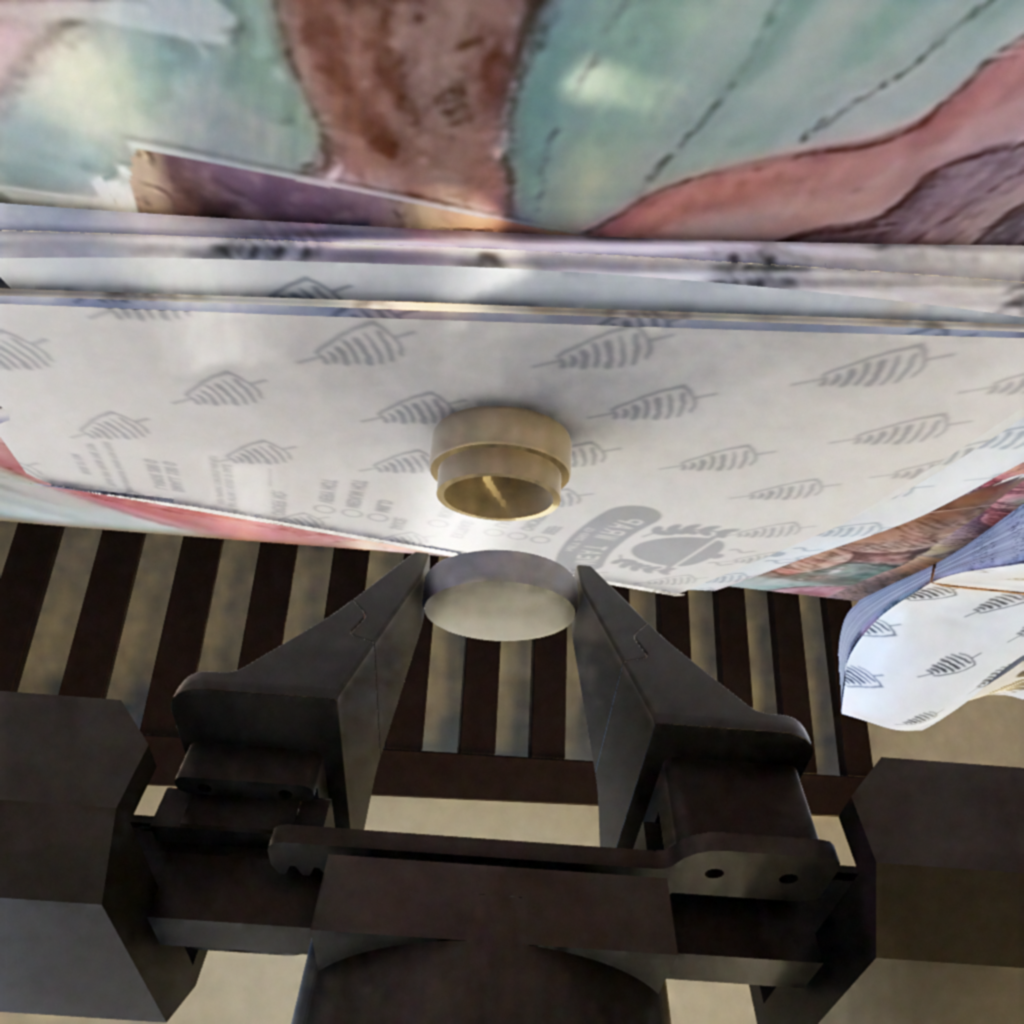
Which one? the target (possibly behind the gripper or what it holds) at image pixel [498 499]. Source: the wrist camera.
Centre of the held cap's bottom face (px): [500, 584]
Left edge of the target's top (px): [435, 495]
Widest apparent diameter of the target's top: 125 px
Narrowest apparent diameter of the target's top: 48 px
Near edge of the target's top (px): [499, 473]
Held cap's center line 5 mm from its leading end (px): [500, 602]
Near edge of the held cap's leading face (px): [503, 548]
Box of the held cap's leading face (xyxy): [424, 548, 577, 614]
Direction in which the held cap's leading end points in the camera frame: [0.03, -0.86, 0.51]
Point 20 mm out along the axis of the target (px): [494, 570]
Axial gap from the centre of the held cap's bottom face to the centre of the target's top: 23.8 mm
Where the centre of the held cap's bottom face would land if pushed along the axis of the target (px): [505, 499]
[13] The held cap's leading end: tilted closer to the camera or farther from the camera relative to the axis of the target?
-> Farther
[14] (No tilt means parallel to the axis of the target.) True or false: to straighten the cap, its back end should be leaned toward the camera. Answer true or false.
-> false
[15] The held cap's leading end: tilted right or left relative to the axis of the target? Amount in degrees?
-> Left, 1°
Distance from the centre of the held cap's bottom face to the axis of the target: 1.9 mm
